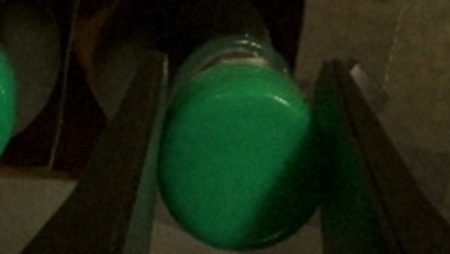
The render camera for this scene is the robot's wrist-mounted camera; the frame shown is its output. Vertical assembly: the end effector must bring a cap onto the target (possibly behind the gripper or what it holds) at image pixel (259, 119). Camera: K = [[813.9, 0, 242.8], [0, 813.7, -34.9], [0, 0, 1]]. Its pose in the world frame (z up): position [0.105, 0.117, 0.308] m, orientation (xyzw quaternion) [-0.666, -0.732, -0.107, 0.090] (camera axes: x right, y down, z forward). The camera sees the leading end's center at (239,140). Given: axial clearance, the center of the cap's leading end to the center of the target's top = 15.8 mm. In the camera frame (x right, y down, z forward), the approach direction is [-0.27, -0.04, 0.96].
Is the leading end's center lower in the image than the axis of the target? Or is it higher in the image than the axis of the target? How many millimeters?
higher, 0.6 mm
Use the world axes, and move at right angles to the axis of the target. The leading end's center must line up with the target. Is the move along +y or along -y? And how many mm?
+y, 8.3 mm
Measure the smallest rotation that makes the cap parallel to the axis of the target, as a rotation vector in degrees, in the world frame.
[-14, -1, 0]
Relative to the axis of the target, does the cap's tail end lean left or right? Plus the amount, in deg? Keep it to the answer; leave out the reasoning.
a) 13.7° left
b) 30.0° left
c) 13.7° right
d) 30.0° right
a
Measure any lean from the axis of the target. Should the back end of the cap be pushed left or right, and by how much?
Right, 13.7°
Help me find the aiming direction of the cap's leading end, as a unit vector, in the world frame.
[-0.03, 0.23, -0.97]
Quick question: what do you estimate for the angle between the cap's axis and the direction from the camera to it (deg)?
14.6°
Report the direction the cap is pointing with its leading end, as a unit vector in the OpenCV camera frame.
[-0.04, -0.04, 1.00]
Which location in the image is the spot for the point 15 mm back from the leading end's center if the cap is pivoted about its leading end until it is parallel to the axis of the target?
(267,165)
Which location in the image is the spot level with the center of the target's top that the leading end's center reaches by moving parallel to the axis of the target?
(215,119)
